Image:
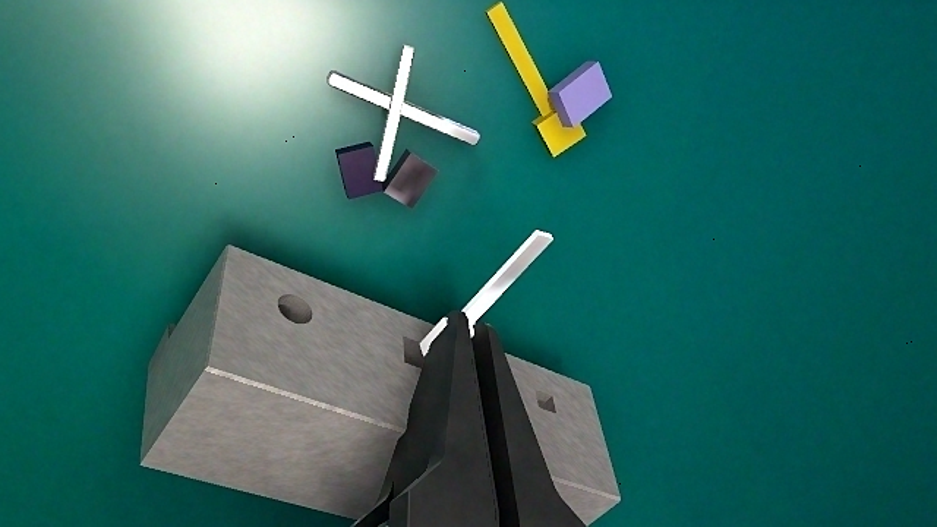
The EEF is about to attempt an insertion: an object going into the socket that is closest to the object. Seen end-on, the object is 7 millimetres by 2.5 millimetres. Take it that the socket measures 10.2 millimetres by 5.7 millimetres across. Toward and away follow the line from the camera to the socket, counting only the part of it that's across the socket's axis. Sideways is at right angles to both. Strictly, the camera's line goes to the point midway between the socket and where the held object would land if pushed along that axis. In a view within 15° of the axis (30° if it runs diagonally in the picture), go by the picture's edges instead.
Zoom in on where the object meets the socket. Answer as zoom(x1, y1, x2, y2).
zoom(340, 200, 560, 420)
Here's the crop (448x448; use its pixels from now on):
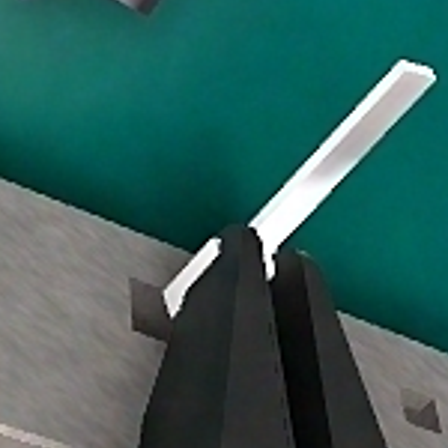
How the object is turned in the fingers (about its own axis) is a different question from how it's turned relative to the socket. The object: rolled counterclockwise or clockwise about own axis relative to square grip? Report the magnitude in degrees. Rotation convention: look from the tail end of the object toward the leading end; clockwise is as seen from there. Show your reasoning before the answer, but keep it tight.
Across its leading end, its midline runs from [198, 298] to [206, 323]
Square in the fingers, that would run from [201, 298] to [204, 323]
So it's rolled about 13° counterclockwise
So: counterclockwise, 13°
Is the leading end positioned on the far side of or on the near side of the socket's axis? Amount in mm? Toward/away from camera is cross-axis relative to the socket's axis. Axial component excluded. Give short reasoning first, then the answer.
Leading end at [202, 310], socket at [185, 323]
Gap along the axis ≈ 1.8 mm
Pushed straight in, it lands at [189, 324]
Its miss has a component of 1.9 px to the far side
Scale that way ≈ 7.69 px/mm
Offset = 1.9 / 7.69 = 0.2 mm
So: far side, 0.2 mm
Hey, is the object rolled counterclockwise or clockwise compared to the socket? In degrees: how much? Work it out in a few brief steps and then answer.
Across its leading end, its midline runs from [198, 298] to [206, 323]
Matched to the socket, that would run from [201, 299] to [203, 322]
So it's rolled about 14° counterclockwise
So: counterclockwise, 14°
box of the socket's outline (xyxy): [129, 276, 241, 369]
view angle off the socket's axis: 53°
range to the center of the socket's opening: 13.2 cm
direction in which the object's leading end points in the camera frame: [-0.57, 0.64, 0.51]
